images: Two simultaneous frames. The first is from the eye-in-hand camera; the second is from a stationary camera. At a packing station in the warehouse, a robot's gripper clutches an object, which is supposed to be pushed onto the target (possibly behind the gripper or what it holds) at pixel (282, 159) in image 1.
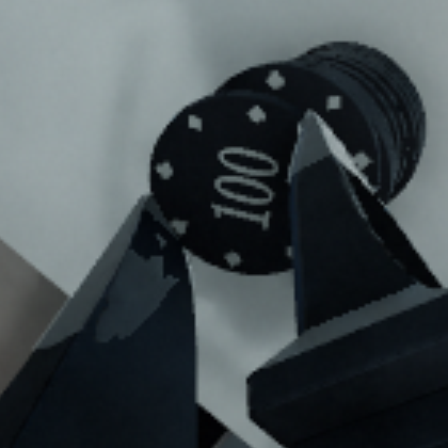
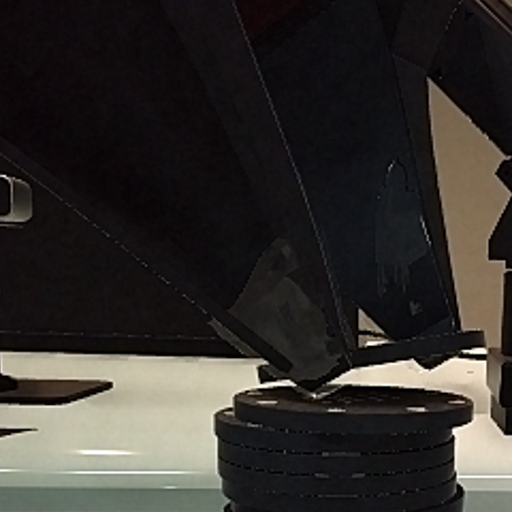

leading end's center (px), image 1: (247, 181)
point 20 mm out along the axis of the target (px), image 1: (248, 192)
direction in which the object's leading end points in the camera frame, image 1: [0.19, -0.31, 0.93]
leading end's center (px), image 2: (375, 365)
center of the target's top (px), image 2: (356, 397)
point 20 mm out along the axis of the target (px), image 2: (358, 273)
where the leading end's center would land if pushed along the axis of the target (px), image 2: (374, 393)
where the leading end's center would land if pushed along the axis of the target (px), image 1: (256, 174)
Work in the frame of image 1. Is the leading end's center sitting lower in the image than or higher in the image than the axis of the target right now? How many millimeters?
lower, 3 mm
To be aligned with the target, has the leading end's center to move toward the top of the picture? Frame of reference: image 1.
yes
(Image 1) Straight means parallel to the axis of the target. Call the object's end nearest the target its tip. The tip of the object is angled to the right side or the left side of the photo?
It is angled to the left side.
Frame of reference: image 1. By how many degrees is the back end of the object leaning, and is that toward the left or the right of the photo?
7°, toward the right.
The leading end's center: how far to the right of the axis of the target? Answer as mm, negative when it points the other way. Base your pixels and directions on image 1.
-5
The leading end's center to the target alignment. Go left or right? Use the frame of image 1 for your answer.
right
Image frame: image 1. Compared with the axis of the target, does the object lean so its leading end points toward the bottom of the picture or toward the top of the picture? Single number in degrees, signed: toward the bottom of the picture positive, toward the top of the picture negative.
-10
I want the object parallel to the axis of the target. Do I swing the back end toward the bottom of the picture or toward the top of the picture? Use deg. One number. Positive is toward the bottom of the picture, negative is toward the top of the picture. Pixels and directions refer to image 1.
-10
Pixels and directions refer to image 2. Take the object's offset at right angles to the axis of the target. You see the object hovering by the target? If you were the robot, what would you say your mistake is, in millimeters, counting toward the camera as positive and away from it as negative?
-6 mm
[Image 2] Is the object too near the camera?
No
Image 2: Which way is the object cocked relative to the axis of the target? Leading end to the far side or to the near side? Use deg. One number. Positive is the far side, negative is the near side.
-5
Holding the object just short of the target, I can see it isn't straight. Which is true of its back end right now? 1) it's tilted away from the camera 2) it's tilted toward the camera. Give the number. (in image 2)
1
